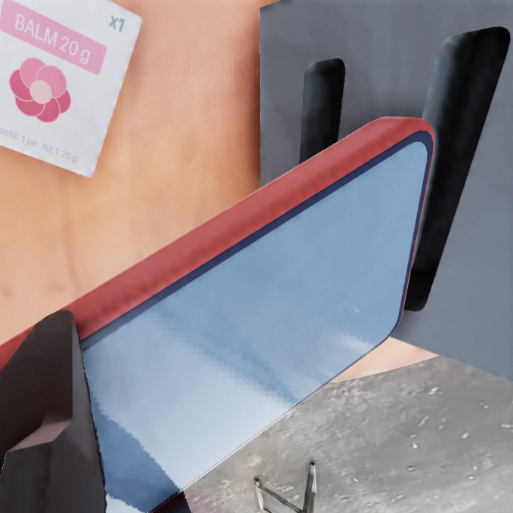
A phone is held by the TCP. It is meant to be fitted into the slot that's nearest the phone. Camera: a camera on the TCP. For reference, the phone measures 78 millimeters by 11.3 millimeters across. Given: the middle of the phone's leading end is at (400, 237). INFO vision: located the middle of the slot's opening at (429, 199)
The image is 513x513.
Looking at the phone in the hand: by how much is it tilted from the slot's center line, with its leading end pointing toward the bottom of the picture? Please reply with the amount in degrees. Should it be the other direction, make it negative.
-13

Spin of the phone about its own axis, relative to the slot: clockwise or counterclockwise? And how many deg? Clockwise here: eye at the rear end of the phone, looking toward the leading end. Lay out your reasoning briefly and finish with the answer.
Across its leading end, its midline runs from (382, 232) to (419, 243)
Matched to the slot, that would run from (382, 232) to (419, 242)
So it's rolled about 1° clockwise
Answer: 1 deg clockwise

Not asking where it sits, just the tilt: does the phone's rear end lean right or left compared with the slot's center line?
Left

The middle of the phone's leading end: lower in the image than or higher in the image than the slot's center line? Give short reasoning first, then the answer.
Leading end at (400, 237), slot at (429, 199)
Gap along the axis ≈ 7.5 mm
Pushed straight in, it lands at (411, 228)
Its miss has a component of 34.9 px toward the bottom of the picture
Scale that way ≈ 3.56 px/mm
Offset = 34.9 / 3.56 = 9.8 mm
Answer: Lower
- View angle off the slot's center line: 25 deg
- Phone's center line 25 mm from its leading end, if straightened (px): (357, 273)
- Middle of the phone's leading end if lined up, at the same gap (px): (418, 208)
